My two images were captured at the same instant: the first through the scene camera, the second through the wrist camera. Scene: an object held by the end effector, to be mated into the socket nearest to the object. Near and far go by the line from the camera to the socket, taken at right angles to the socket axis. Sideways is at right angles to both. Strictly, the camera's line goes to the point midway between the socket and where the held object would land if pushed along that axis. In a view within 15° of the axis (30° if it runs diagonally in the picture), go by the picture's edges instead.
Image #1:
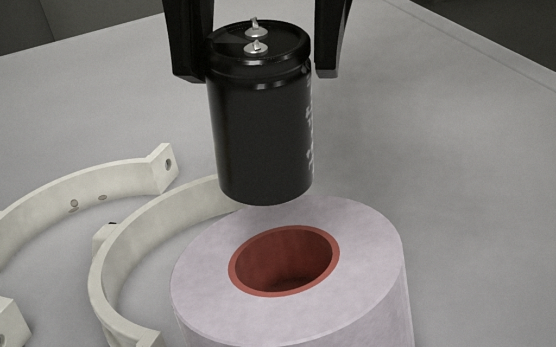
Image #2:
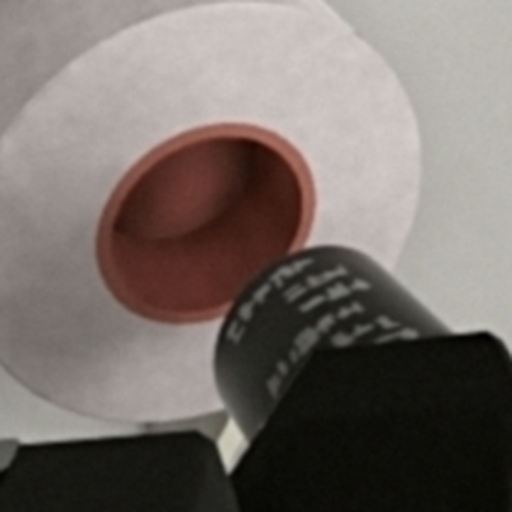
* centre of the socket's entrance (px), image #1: (283, 258)
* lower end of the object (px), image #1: (266, 180)
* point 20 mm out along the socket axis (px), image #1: (270, 207)
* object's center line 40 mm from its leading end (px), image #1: (256, 53)
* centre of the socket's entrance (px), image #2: (209, 226)
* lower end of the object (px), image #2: (307, 338)
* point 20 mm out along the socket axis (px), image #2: (254, 303)
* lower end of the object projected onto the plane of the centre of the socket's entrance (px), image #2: (228, 210)
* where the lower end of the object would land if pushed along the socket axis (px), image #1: (286, 265)
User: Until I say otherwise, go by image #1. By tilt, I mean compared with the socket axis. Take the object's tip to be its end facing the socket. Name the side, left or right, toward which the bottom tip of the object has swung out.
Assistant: left
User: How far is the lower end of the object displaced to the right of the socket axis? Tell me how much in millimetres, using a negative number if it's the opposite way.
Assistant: 0.5
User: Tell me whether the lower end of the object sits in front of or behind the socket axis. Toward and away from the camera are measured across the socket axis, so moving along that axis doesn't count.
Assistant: in front
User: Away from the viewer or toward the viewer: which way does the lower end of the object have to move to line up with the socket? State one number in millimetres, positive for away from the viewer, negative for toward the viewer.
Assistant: 3.7
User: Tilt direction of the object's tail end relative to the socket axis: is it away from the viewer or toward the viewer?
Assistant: toward
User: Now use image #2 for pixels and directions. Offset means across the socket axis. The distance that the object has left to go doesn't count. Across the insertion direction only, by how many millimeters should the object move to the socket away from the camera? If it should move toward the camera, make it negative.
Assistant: +0.7 mm
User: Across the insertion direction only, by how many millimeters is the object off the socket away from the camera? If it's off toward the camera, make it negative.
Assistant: -0.7 mm
